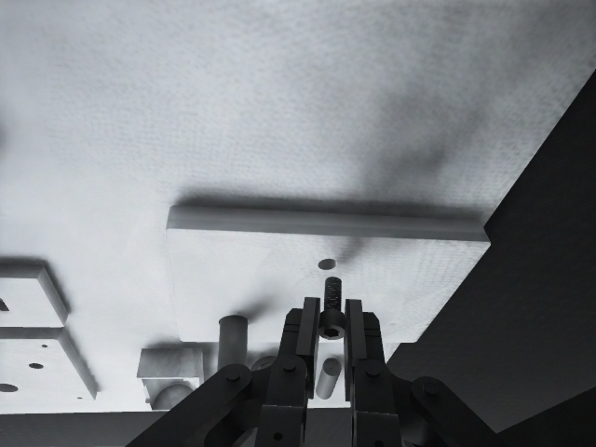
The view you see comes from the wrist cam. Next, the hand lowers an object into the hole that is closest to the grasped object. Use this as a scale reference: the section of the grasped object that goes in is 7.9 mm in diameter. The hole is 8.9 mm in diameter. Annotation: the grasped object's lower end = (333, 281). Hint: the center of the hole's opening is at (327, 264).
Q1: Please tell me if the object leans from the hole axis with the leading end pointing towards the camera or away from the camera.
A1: Away

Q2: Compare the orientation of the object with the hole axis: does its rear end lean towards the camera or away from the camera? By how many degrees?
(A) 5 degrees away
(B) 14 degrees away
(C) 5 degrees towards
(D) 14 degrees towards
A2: C

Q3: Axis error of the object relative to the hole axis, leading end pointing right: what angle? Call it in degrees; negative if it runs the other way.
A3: 8

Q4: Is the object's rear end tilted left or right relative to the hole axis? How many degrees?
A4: Left, 8 degrees

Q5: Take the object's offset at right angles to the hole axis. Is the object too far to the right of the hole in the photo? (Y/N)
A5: Y

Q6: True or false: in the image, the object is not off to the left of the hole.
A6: True

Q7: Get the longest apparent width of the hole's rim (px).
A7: 19 px

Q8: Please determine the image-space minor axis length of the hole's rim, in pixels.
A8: 11 px

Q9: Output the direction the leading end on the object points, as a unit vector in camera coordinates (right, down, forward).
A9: [0.08, -0.70, 0.71]

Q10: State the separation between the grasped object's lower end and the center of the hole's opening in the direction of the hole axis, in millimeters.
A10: 8 mm

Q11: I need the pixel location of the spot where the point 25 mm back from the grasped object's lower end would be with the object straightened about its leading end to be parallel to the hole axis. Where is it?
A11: (340, 329)

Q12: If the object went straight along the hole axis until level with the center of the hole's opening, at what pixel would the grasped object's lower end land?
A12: (331, 267)
